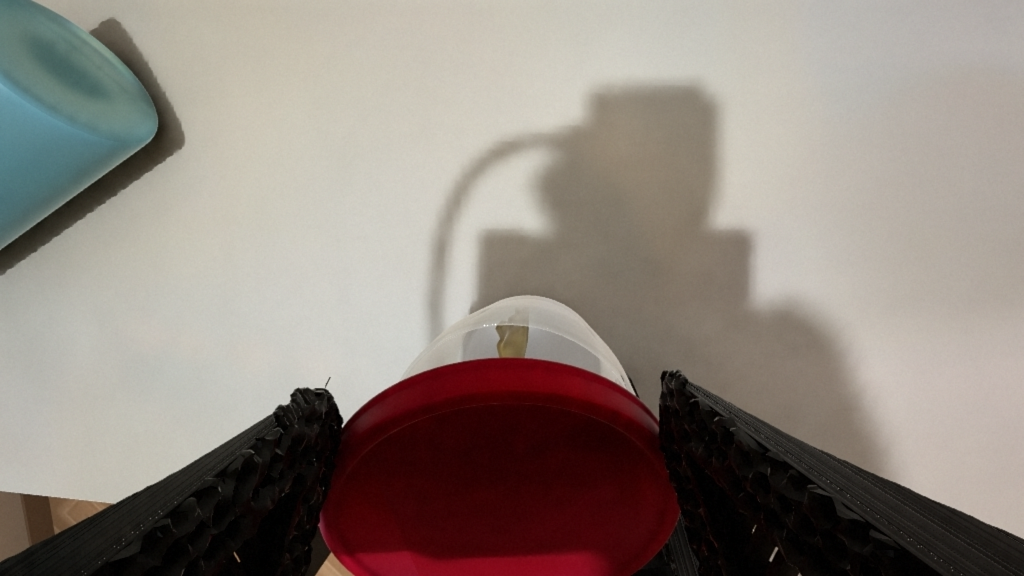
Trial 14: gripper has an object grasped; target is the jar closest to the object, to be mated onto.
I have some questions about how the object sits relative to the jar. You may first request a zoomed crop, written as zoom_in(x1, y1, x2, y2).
zoom_in(340, 36, 880, 576)
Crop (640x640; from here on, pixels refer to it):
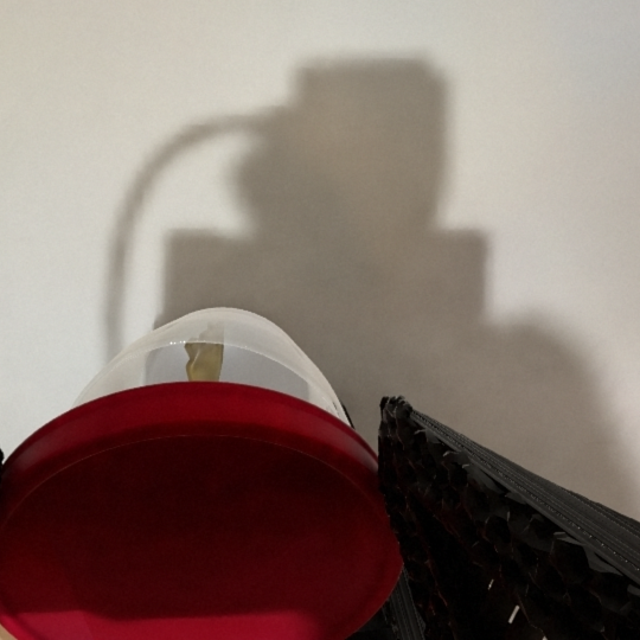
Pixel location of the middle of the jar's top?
[203, 492]
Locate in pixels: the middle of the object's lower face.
[192, 540]
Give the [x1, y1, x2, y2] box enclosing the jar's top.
[52, 338, 366, 631]
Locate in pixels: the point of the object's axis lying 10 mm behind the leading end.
[194, 581]
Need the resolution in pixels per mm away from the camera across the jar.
3.2
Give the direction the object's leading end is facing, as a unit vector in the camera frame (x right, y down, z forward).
[-0.05, -0.47, 0.88]
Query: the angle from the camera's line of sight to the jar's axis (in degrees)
31.6 deg
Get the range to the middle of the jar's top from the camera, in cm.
14.9 cm
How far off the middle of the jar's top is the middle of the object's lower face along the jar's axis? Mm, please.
21.0 mm
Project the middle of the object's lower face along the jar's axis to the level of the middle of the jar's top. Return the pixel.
[202, 493]
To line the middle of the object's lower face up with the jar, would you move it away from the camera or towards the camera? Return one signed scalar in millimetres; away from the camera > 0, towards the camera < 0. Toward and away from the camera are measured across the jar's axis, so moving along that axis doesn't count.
-0.3
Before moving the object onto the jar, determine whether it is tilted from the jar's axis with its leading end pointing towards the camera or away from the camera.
towards
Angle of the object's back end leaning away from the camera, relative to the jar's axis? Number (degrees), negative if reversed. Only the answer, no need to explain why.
17.8
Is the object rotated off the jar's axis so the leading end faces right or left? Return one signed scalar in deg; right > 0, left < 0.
-11.9
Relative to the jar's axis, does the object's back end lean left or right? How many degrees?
right, 11.9 deg
